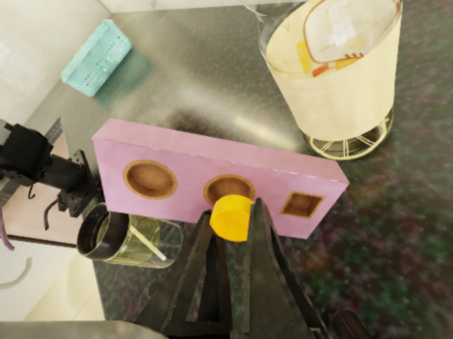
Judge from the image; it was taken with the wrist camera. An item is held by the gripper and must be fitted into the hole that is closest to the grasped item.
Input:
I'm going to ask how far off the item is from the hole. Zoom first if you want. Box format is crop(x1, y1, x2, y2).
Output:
crop(190, 160, 290, 260)
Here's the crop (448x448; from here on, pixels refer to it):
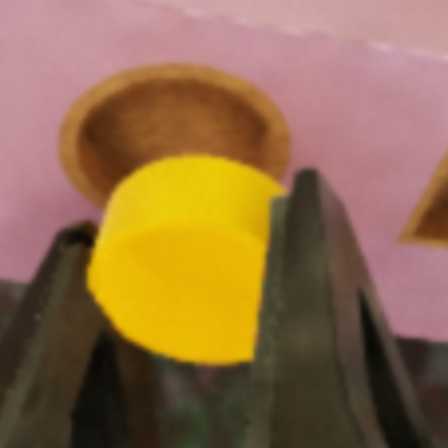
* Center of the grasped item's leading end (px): (207, 225)
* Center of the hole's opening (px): (174, 151)
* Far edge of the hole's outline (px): (175, 216)
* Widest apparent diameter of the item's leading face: 203 px
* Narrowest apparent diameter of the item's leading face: 137 px
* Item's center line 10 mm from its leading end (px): (198, 280)
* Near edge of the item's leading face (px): (208, 151)
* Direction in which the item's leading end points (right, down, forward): [0.16, -0.59, 0.79]
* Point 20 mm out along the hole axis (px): (173, 252)
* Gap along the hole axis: 16.6 mm
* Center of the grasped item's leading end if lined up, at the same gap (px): (173, 234)
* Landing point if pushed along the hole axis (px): (205, 143)
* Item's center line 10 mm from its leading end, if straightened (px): (208, 283)

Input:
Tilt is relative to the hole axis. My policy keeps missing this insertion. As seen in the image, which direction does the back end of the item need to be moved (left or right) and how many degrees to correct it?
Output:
Right, 8 degrees

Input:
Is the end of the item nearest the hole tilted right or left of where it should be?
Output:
right

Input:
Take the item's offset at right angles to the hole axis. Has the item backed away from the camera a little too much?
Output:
No

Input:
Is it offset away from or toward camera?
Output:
Toward
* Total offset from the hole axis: 5.2 mm
